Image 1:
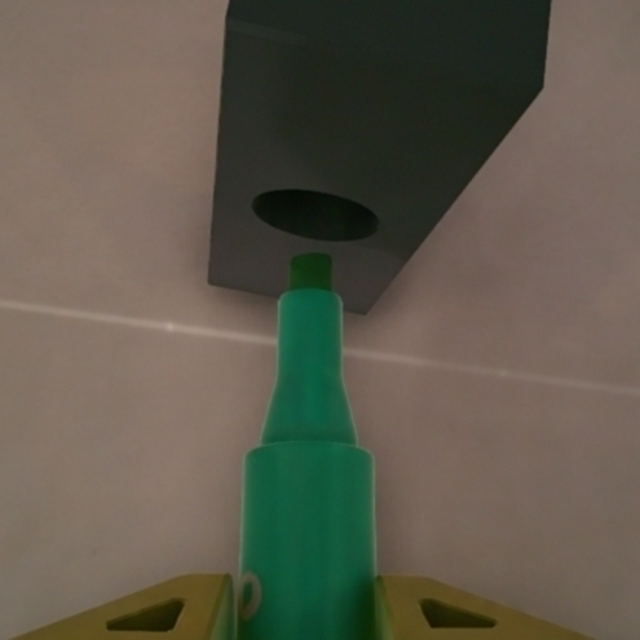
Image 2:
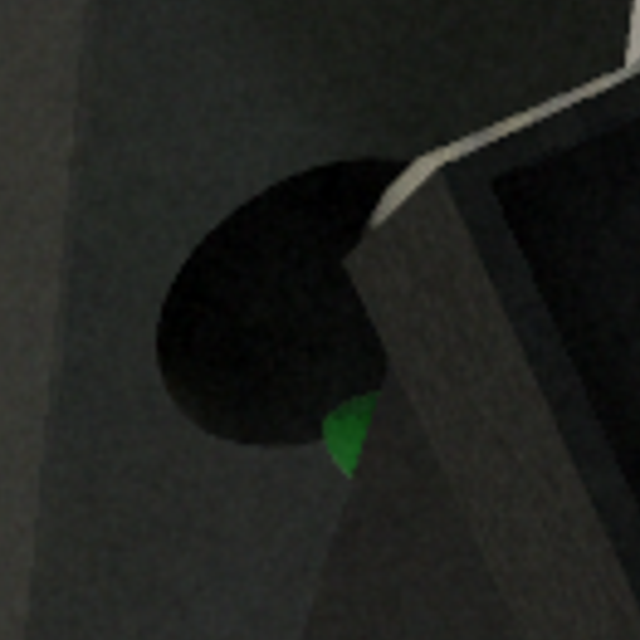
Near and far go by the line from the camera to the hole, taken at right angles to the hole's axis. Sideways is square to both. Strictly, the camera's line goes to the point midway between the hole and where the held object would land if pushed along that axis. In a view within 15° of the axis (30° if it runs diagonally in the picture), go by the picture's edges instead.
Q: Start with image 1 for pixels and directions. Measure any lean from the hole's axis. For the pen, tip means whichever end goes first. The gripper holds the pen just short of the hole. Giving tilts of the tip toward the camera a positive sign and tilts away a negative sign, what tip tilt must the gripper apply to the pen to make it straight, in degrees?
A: +7.3°
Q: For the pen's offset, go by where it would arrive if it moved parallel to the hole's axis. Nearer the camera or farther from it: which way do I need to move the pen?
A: Nearer the camera.
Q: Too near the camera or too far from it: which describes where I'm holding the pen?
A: Too far from it.
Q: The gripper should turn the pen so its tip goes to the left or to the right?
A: So the tip goes to the right.
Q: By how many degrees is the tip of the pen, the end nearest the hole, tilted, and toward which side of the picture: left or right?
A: 8.5° to the left
